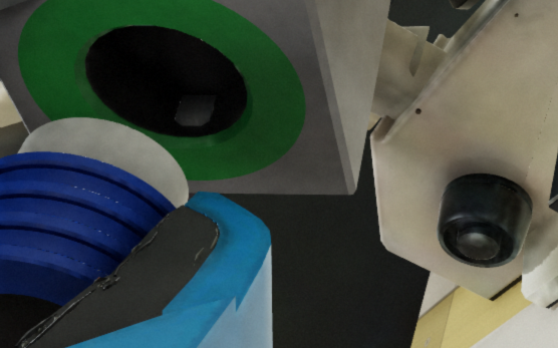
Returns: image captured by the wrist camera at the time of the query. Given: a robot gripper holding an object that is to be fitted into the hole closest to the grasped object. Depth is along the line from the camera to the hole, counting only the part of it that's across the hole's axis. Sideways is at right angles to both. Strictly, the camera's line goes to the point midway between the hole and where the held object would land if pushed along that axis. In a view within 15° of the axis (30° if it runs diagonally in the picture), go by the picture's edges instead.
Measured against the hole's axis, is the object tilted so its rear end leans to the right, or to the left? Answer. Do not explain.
Left
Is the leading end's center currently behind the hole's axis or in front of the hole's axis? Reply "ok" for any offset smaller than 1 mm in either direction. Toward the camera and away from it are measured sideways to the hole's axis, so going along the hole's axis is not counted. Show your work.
Leading end at [106, 175], hole at [164, 89]
Gap along the axis ≈ 21.3 mm
Pushed straight in, it lands at [136, 97]
Its miss has a component of 16.6 px away from the viewer
Scale that way ≈ 3.16 px/mm
Offset = 16.6 / 3.16 = 5.3 mm
So: Behind
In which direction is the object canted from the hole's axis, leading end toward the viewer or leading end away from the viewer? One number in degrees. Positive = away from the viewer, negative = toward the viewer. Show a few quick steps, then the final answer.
Leading end at [106, 175]
30 mm back along its center line: [51, 297]
If it were straight, that would be at [56, 306]
The difference has a component of 7.2 px toward the viewer
At about 2.93 px/mm, that's 7.2 / 2.93 = 2.5 mm
Its rear end leans asin(2.5 / 30) = 5° that way, so its leading end points away from the viewer
So: +5
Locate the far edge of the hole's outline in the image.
[145, 138]
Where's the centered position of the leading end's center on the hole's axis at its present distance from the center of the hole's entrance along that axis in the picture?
[136, 167]
